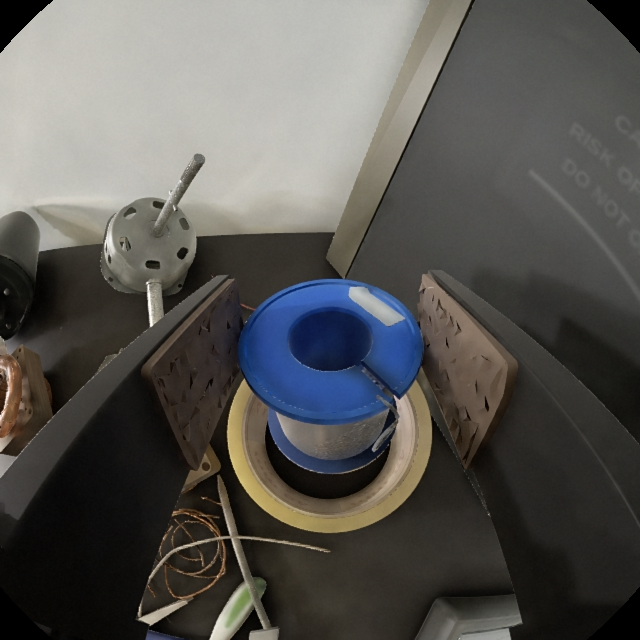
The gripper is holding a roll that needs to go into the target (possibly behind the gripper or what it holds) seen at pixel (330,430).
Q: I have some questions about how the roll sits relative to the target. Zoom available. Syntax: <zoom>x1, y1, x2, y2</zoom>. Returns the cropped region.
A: <zoom>190, 280, 510, 600</zoom>
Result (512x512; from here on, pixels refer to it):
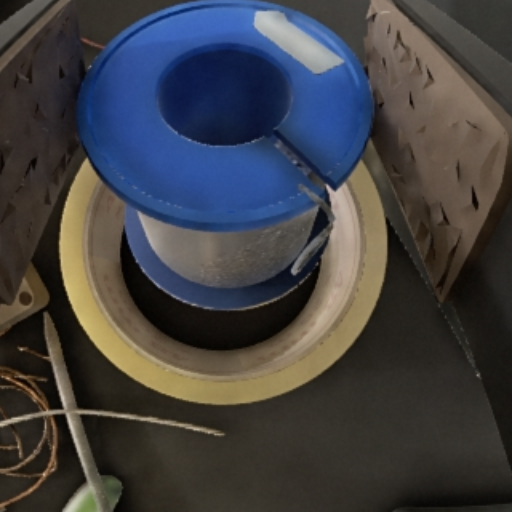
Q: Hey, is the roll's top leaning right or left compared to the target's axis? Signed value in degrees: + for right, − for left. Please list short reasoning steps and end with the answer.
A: Bottom at (228, 212)
30 mm back along its center line: (226, 139)
If it were straight, that would be at (233, 188)
The difference has a component of 6.1 px left
At about 5.48 px/mm, that's 6.1 / 5.48 = 1.1 mm
Its top leans asin(1.1 / 30) = 2° that way, so its bottom points right
=> -2
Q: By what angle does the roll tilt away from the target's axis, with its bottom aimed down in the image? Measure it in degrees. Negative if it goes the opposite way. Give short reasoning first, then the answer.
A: Bottom at (228, 212)
30 mm back along its center line: (226, 139)
If it were straight, that would be at (233, 188)
The difference has a component of 51.3 px up in the image
At about 5.28 px/mm, that's 51.3 / 5.28 = 9.7 mm
Its top leans asin(9.7 / 30) = 19° that way, so its bottom points down in the image
=> 19
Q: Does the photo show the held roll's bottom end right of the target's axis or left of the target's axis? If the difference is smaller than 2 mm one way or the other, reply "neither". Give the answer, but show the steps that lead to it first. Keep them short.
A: Bottom at (228, 212), target at (224, 240)
Gap along the axis ≈ 22.6 mm
Pushed straight in, it lands at (226, 223)
Its miss has a component of 1.6 px right
Scale that way ≈ 3.5 px/mm
Offset = 1.6 / 3.5 = 0.5 mm
=> neither
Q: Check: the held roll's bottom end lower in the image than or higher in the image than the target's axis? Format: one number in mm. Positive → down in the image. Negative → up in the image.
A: -5.1
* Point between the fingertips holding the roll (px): (223, 57)
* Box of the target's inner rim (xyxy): [88, 111, 359, 375]
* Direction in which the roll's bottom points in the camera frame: [0.05, 0.71, 0.70]
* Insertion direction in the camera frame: [0.01, 0.45, 0.89]
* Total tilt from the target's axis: 19°
